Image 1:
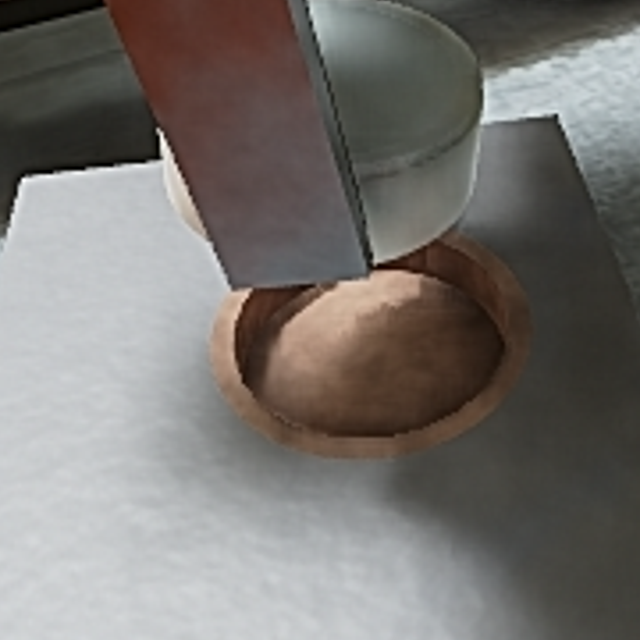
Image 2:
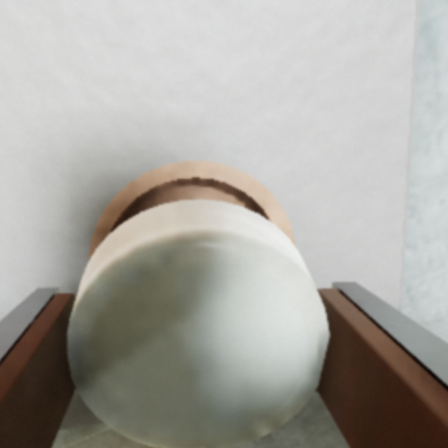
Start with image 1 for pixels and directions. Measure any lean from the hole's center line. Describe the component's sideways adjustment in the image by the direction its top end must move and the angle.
Left, 6°
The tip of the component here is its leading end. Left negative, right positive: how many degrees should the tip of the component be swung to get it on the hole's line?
6°
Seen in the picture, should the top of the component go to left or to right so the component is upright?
left
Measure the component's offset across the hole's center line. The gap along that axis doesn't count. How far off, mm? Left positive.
4 mm
